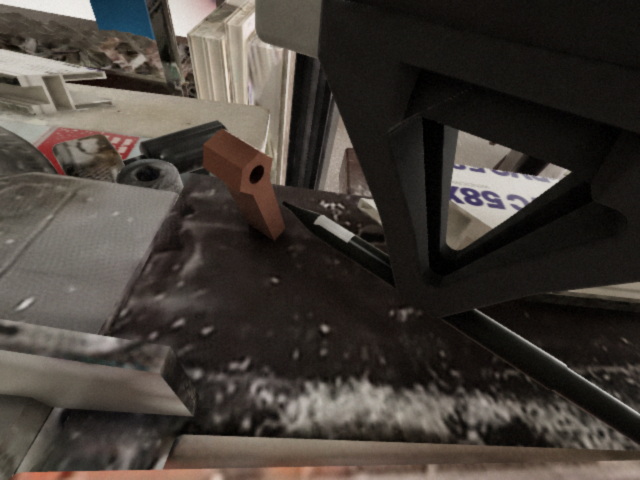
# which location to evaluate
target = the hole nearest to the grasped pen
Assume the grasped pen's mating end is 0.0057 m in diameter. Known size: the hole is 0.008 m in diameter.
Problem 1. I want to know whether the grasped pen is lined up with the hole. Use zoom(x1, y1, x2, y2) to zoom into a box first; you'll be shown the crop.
zoom(200, 110, 340, 250)
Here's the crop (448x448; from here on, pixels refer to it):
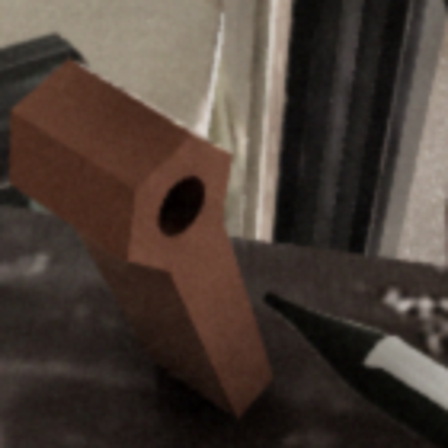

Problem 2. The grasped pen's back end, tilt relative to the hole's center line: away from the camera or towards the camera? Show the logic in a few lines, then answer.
Leading end at x=267, y=297
20 mm back along its center line: x=391, y=376
If it were straight, that would be at x=393, y=379
The difference has a component of 3.6 px towards the camera
At about 2.55 px/mm, that's 3.6 / 2.55 = 1.4 mm
Its back end leans asin(1.4 / 20) = 4° that way, so its leading end points away from the camera
Final answer: Towards

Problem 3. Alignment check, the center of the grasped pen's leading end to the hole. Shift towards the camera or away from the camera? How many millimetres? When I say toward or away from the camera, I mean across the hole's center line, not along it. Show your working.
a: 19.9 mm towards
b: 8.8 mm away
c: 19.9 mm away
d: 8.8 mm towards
Leading end at x=267, y=297, hole at x=181, y=206
Gap along the axis ≈ 11.7 mm
Pushed straight in, it lands at x=198, y=252
Its miss has a component of 38.5 px away from the camera
Scale that way ≈ 4.39 px/mm
Offset = 38.5 / 4.39 = 8.8 mm
Final answer: d

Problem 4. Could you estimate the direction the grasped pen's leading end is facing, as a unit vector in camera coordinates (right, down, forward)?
[-0.78, -0.51, 0.36]

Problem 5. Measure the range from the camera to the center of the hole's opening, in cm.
12.3 cm
